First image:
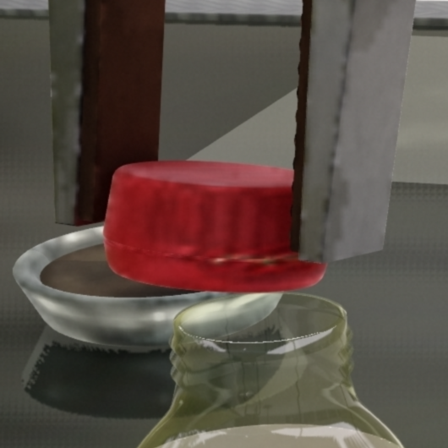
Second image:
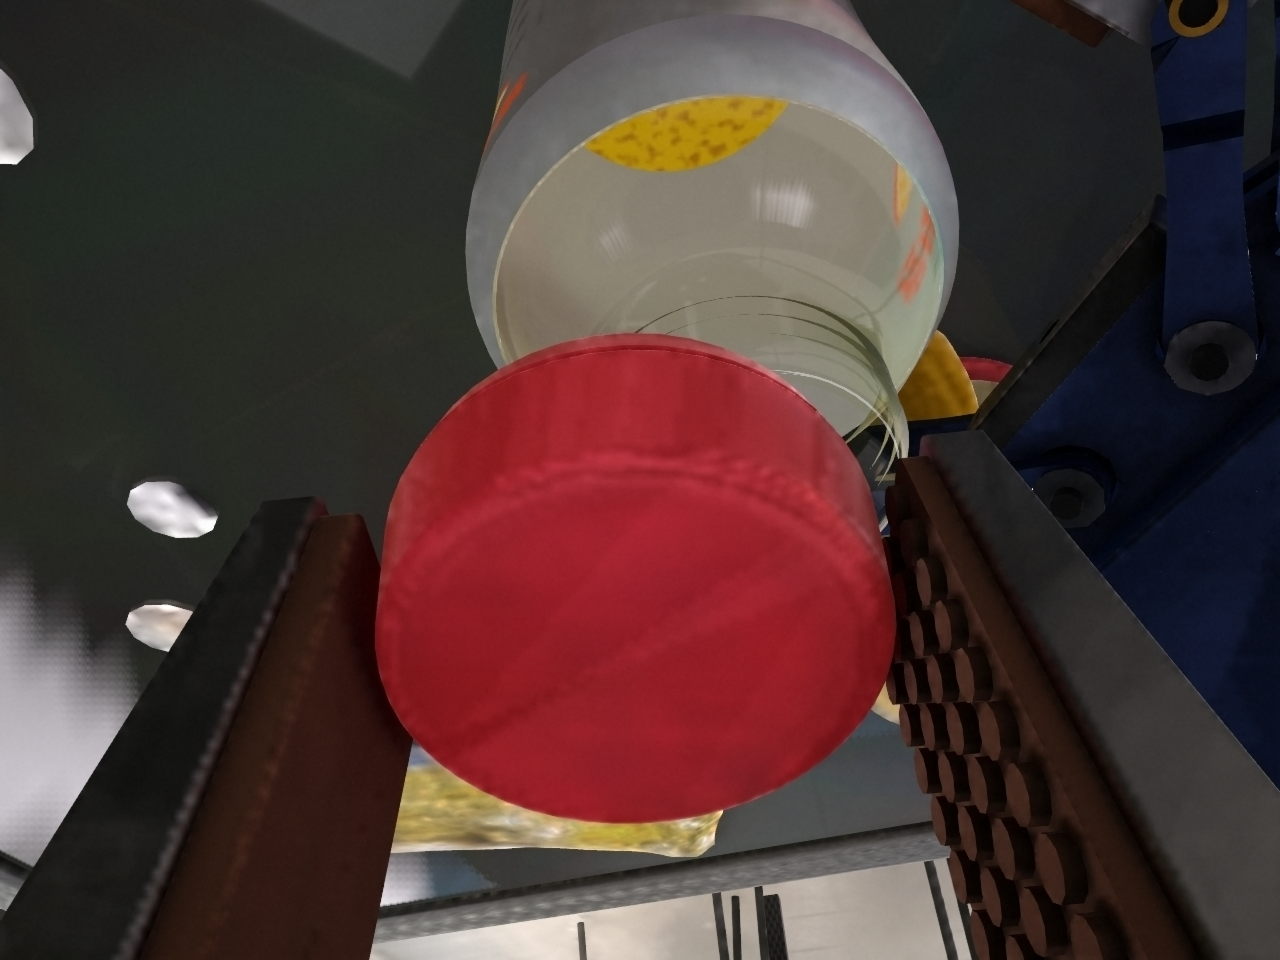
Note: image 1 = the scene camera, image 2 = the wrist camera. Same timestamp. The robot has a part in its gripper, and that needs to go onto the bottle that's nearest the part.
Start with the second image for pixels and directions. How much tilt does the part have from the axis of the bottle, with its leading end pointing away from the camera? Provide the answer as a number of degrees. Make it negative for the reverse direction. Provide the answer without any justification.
9.7

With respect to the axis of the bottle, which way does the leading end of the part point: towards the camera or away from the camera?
away

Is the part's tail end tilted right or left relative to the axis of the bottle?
right

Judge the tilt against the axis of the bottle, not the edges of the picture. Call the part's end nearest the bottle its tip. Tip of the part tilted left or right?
Left

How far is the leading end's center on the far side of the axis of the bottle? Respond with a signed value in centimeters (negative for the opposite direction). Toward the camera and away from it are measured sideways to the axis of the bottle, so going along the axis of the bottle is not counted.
-0.36

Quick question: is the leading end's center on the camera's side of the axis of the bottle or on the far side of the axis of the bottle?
camera's side

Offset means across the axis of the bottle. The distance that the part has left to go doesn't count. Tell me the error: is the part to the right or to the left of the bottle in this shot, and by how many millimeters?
To the left, 10.6 millimeters

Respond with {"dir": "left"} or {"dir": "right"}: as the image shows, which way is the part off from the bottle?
{"dir": "left"}
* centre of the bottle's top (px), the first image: (259, 316)
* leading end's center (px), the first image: (215, 275)
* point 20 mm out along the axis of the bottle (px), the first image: (254, 204)
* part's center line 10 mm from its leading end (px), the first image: (218, 218)
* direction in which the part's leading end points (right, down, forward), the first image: [-0.07, 0.99, 0.16]
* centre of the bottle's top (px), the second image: (746, 495)
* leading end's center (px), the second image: (630, 521)
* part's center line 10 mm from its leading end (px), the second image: (634, 600)
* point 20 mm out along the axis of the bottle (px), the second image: (776, 680)
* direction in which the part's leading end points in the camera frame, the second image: [-0.04, -0.57, 0.82]
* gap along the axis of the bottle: 0.52 cm
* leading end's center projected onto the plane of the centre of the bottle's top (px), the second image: (629, 479)
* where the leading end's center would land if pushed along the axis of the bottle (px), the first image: (217, 304)

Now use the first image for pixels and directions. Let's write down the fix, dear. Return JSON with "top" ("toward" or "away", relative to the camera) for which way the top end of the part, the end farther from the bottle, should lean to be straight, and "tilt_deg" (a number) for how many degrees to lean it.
{"top": "toward", "tilt_deg": 7.5}

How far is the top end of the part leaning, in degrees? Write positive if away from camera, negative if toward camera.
+7.5°
